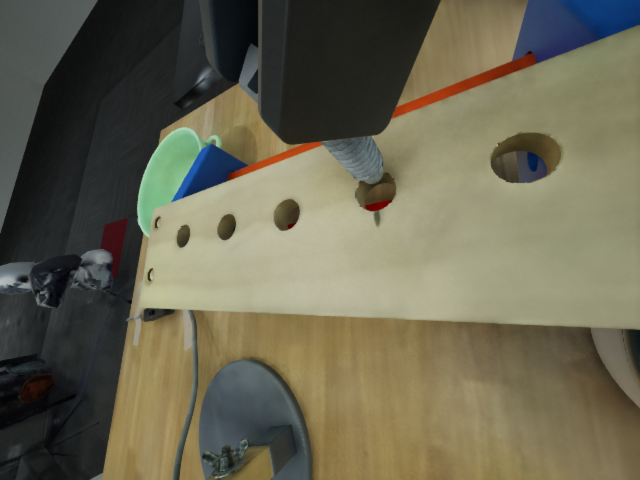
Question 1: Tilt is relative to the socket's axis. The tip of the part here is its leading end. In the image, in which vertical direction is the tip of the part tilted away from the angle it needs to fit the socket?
Up

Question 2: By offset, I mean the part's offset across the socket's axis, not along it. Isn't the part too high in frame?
Yes

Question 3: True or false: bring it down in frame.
True
